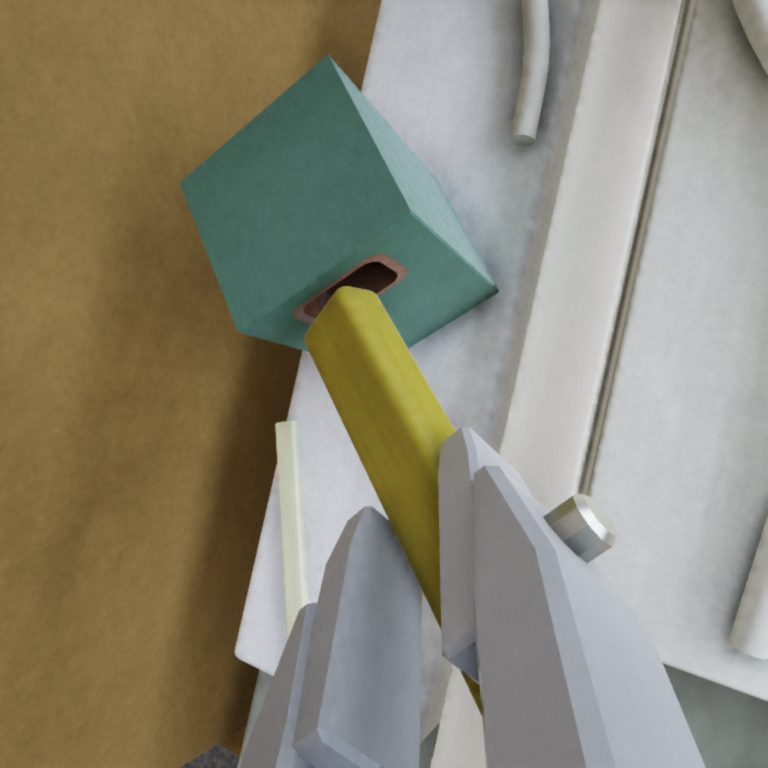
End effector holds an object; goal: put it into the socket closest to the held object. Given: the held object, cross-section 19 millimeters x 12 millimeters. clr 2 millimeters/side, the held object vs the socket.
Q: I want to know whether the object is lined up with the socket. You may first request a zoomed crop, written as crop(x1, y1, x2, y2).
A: crop(60, 180, 410, 530)
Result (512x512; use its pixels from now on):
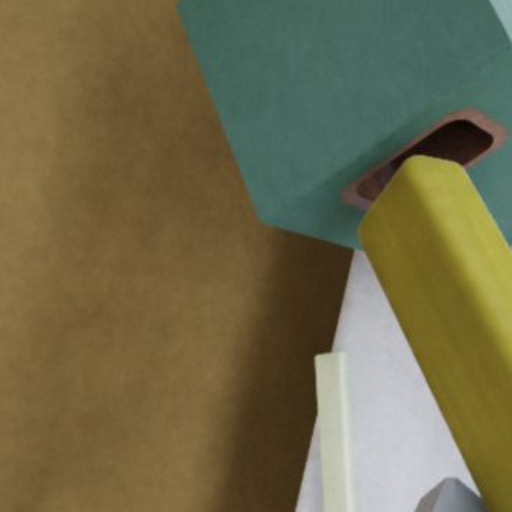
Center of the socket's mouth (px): (425, 165)
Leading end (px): (404, 192)
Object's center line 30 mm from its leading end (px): (483, 343)
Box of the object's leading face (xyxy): [348, 146, 461, 234]
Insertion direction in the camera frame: [-0.40, -0.87, 0.30]
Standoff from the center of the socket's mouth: 0.6 cm
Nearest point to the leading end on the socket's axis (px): (439, 195)
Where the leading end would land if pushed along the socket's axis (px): (390, 161)
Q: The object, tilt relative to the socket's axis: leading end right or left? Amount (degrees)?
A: Left, 3°
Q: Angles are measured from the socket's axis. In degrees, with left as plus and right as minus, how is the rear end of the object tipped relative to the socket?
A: -3°
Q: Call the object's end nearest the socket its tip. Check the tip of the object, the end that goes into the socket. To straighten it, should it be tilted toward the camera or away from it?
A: Toward the camera
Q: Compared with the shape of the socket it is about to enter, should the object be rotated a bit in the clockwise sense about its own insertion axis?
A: Yes
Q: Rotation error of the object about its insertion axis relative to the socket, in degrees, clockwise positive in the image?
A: -19
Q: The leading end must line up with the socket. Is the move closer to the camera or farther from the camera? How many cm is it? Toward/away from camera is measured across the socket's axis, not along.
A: Farther, 0.7 cm
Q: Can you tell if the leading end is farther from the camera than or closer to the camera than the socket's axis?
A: Closer
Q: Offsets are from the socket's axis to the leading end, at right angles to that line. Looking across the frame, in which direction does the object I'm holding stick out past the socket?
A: To the left.
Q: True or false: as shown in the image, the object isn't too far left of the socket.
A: False
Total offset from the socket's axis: 0.8 cm
